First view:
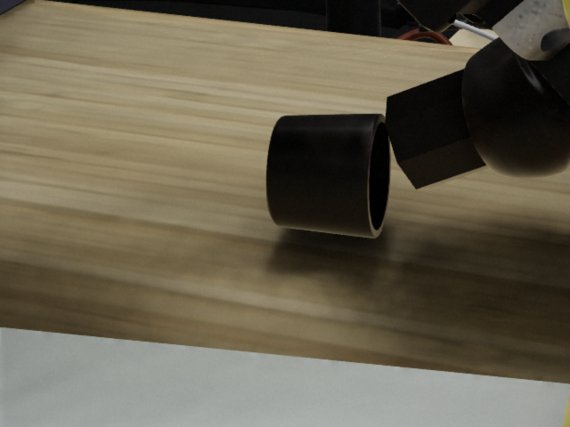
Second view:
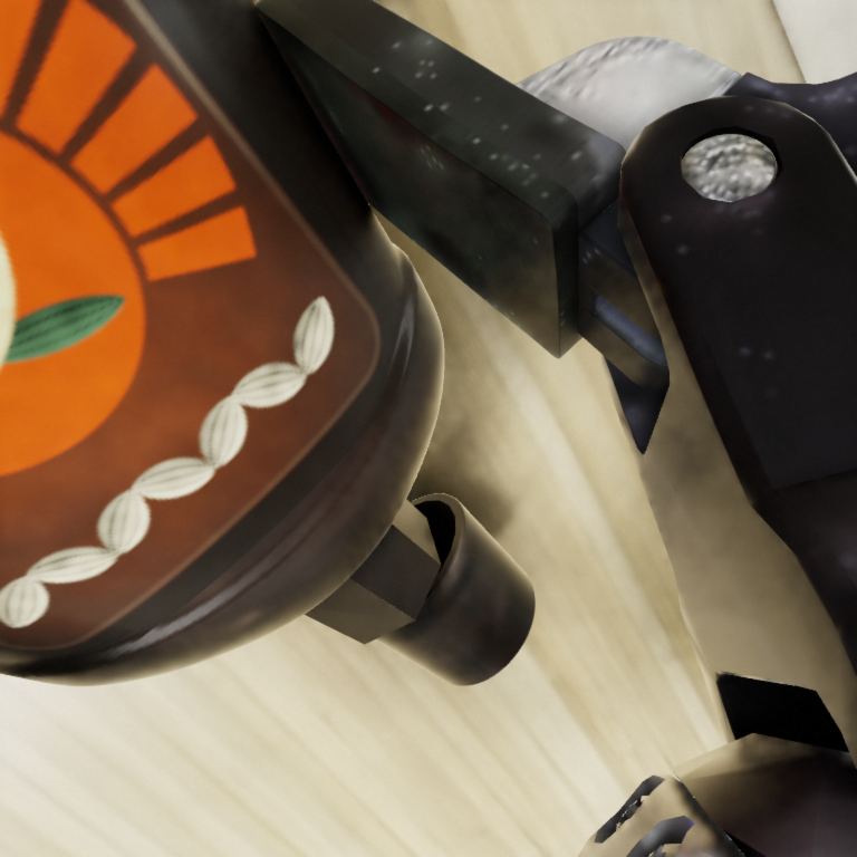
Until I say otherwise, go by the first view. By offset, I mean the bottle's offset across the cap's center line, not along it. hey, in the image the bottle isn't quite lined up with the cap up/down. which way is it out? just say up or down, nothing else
up
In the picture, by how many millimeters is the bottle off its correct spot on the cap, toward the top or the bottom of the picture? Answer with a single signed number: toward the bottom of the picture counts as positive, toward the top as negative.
-8.7 mm
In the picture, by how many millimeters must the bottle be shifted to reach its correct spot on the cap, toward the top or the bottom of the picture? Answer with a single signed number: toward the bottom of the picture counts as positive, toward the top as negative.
+8.7 mm
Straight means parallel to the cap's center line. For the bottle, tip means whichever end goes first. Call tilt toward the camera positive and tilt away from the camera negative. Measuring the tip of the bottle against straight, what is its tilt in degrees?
-12.0°
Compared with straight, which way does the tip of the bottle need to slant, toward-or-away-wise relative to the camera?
Toward the camera
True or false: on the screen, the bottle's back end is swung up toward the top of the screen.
True
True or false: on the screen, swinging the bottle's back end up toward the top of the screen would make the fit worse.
True
